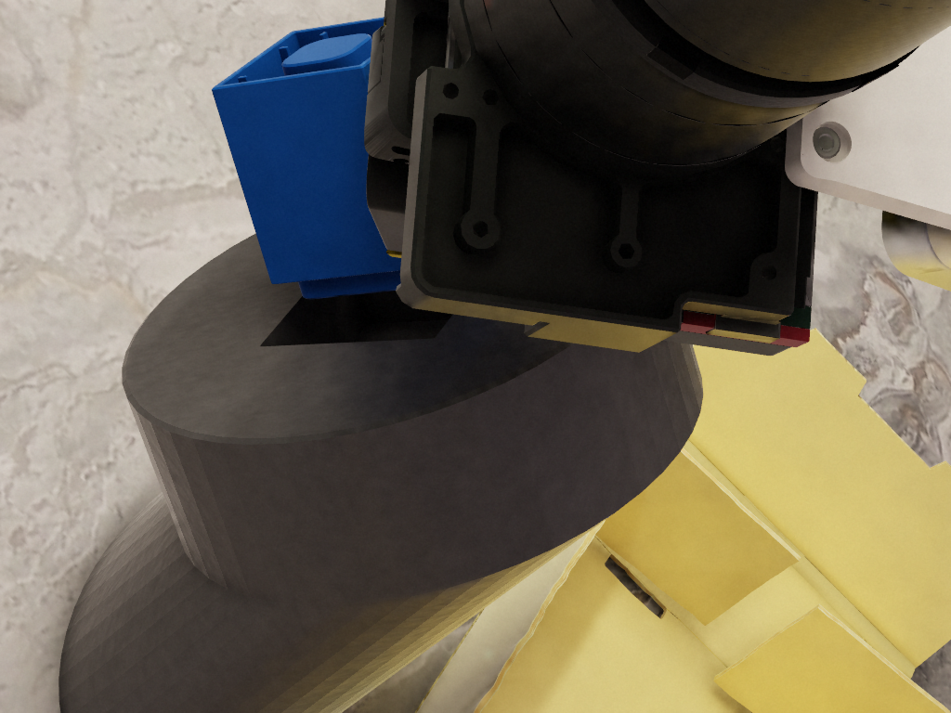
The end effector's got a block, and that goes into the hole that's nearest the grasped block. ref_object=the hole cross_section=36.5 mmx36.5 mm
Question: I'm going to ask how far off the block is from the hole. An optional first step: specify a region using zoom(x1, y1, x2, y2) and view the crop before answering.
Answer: zoom(130, 0, 570, 440)
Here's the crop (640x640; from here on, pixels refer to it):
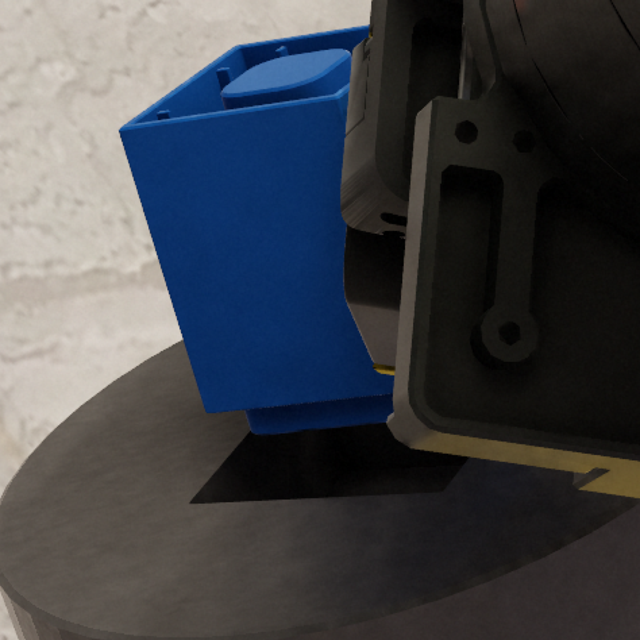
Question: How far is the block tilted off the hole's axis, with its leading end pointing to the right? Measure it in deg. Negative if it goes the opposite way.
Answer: -2
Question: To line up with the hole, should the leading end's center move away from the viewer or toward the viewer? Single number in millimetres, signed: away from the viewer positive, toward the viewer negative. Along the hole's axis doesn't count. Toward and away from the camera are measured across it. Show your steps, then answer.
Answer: Leading end at [378, 388], hole at [373, 424]
Gap along the axis ≈ 3.7 mm
Pushed straight in, it lands at [386, 413]
Its miss has a component of 6.3 px away from the viewer
Scale that way ≈ 3.26 px/mm
Offset = 6.3 / 3.26 = 1.9 mm
Final answer: -1.9
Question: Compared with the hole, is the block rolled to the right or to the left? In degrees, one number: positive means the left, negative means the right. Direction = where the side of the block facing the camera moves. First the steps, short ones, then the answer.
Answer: Across its leading end, its midline runs from [289, 398] to [469, 378]
Matched to the hole, that would run from [289, 397] to [469, 378]
So it's rolled about 1° to the right
Final answer: -1
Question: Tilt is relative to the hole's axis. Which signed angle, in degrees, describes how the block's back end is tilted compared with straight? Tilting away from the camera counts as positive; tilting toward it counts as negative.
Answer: +7°
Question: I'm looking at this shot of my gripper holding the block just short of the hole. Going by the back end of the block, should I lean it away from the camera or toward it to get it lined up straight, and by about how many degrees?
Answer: Toward the camera, 7°
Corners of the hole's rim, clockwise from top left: [309, 361], [555, 346], [442, 492], [187, 504]
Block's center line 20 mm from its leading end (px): [335, 241]
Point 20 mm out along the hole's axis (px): [327, 285]
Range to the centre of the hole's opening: 59.0 cm
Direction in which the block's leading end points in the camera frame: [0.26, 0.91, 0.32]
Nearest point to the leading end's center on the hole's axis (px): [364, 399]
